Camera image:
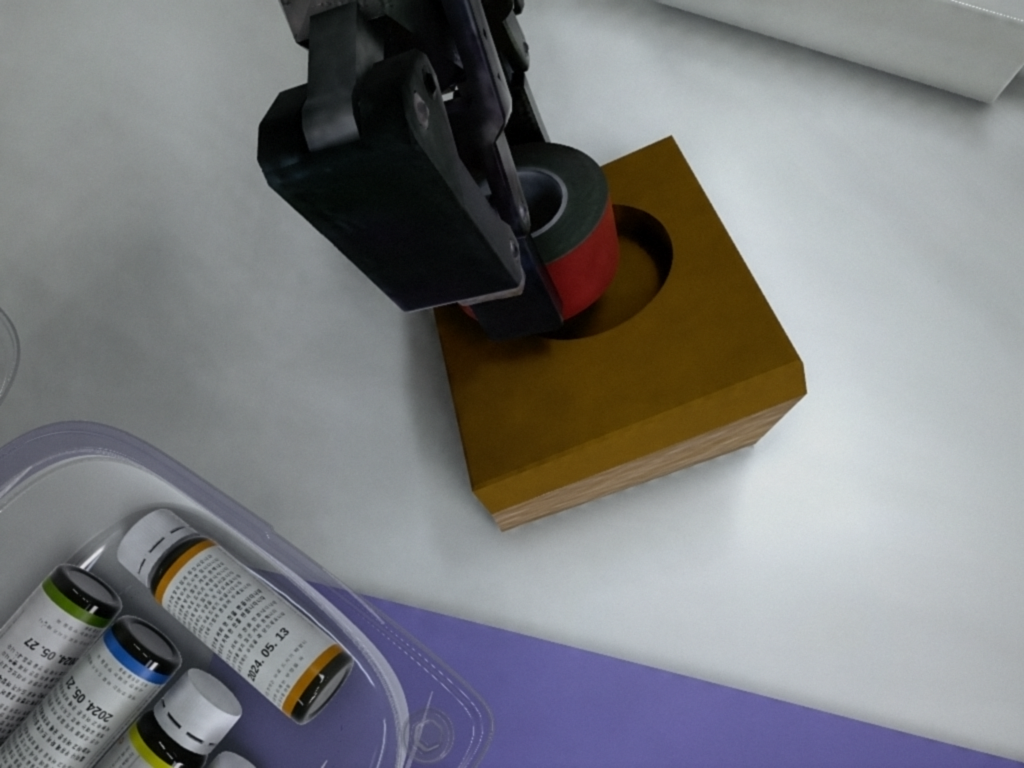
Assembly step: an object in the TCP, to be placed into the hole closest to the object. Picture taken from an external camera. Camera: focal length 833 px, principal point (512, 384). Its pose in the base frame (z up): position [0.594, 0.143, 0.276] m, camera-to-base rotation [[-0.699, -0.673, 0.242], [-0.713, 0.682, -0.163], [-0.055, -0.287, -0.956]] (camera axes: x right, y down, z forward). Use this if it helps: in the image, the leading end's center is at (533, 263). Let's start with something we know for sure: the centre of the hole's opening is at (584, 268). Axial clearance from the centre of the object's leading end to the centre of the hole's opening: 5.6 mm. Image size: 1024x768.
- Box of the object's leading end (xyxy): [450, 203, 619, 331]
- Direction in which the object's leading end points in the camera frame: [0.21, 0.56, 0.80]
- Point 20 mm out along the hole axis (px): (564, 222)
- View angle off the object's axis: 44 degrees
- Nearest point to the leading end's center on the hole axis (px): (578, 256)
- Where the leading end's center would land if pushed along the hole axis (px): (539, 275)

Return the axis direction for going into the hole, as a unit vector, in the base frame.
[-0.42, 0.00, -0.91]

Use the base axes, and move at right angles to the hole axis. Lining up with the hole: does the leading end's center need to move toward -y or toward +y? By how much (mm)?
9.8 mm -y

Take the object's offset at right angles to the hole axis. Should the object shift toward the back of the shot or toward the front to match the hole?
Toward the front

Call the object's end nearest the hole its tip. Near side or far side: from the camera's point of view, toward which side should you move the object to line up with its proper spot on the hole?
Near side

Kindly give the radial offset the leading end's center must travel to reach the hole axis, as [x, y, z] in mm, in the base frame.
[-9.4, -9.8, 4.3]

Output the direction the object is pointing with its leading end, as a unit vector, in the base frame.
[-0.33, 0.10, -0.94]

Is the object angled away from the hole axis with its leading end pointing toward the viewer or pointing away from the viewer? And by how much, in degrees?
2 degrees away

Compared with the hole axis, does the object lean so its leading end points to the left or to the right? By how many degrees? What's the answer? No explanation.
7 degrees left
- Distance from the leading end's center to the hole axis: 14.3 mm
